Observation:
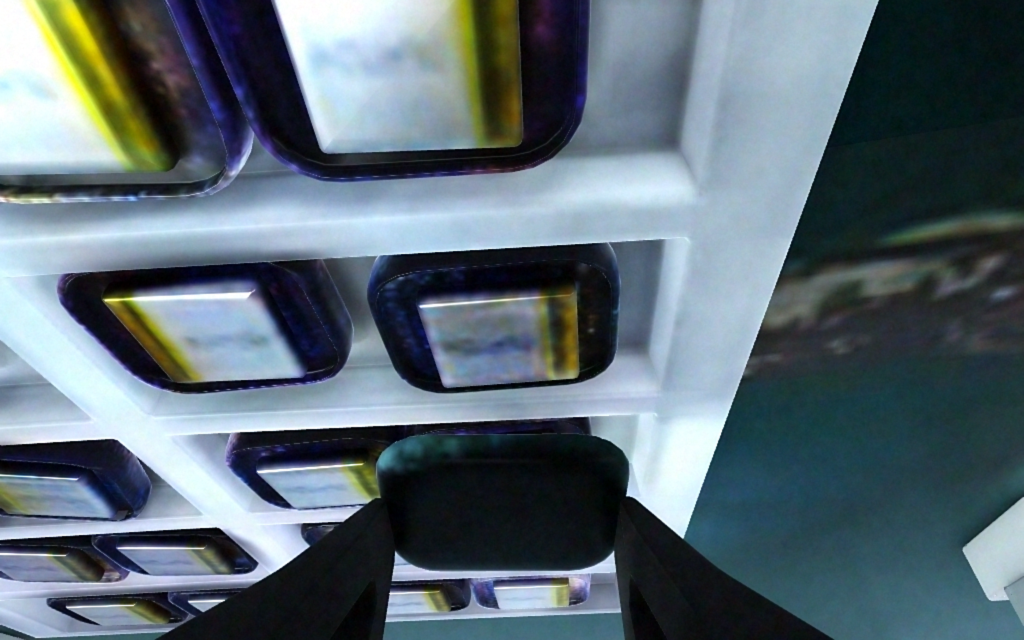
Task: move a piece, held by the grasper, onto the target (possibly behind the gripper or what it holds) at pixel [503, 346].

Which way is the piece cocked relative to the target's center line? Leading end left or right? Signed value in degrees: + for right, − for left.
+1.2
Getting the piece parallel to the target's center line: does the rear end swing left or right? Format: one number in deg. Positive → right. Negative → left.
+1.2
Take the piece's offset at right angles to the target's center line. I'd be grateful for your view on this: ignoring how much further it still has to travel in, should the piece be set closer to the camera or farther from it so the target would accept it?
closer
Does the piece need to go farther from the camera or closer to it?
Closer to the camera, by 19.2 mm.
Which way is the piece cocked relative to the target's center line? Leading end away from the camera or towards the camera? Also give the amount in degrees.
away, 12.9 deg
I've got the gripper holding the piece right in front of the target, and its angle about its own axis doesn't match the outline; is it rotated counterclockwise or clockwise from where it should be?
It's rotated 5.5° clockwise from where it should be.
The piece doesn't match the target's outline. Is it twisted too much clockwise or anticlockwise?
clockwise
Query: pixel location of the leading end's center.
[503, 504]
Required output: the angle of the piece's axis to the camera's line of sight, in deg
52.7 deg
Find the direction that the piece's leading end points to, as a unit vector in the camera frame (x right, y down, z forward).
[0.00, -0.58, 0.82]
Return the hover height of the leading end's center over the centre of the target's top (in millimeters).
23.3 mm
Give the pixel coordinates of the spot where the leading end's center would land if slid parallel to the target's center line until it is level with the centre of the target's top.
[502, 402]
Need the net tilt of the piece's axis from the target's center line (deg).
13.0 deg
